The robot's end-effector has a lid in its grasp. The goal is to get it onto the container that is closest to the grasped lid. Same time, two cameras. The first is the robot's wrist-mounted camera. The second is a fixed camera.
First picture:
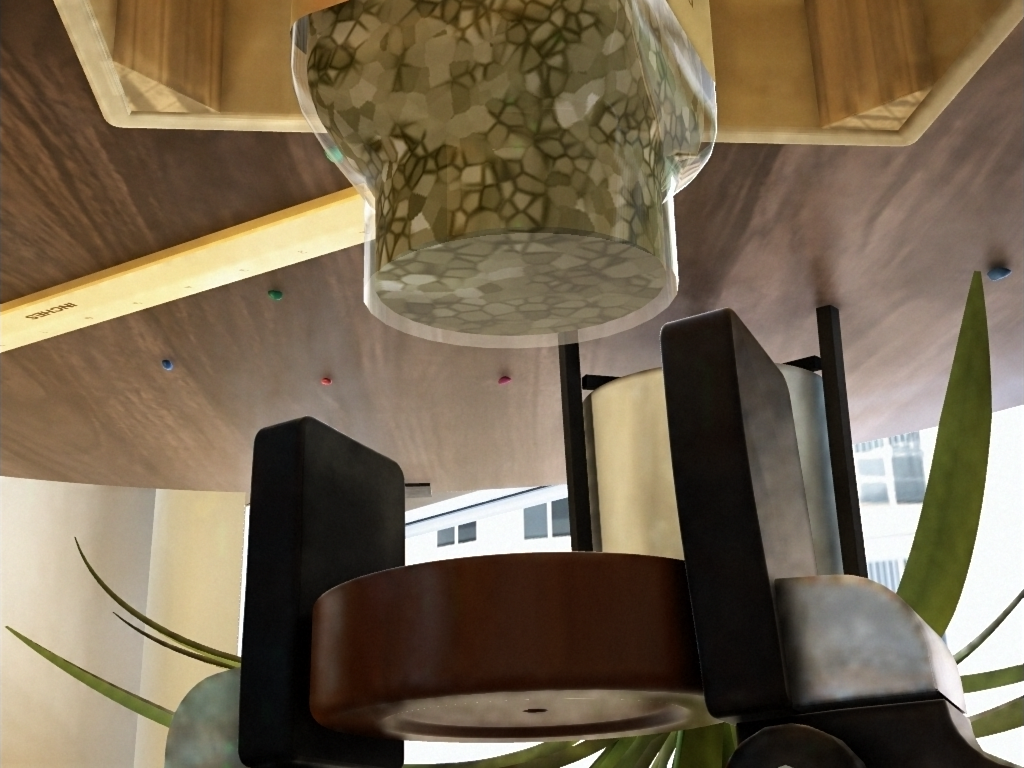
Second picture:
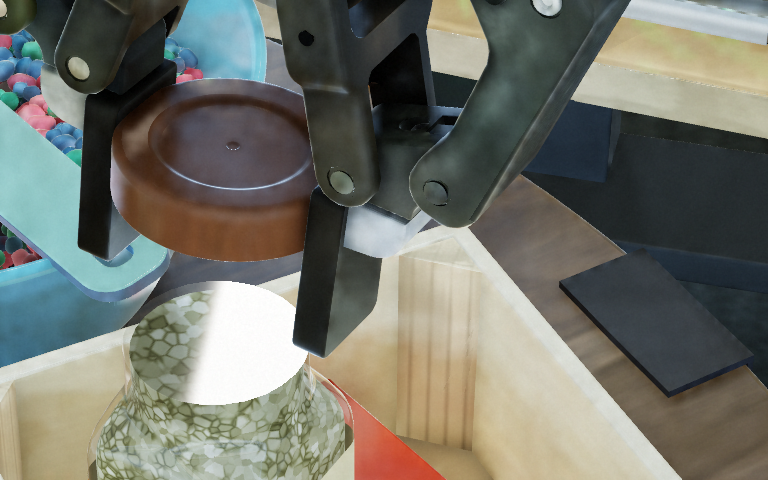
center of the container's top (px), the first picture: [520, 298]
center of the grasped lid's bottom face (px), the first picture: [531, 604]
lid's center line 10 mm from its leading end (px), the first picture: [535, 703]
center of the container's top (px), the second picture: [216, 340]
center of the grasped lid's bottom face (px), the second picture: [229, 192]
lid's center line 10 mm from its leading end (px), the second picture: [233, 148]
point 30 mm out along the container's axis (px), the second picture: [212, 222]
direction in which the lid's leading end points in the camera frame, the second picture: [-0.09, 0.80, 0.59]
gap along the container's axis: 35.7 mm
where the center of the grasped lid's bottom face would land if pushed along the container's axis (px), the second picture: [233, 333]
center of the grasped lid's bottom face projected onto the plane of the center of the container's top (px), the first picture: [521, 285]
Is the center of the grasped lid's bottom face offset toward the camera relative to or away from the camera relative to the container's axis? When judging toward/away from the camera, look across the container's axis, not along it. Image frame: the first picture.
toward
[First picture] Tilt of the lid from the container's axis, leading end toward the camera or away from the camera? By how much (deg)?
away, 6°
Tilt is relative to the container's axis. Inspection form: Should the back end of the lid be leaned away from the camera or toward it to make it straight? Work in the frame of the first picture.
The back end should be leaned 6° away from the camera.
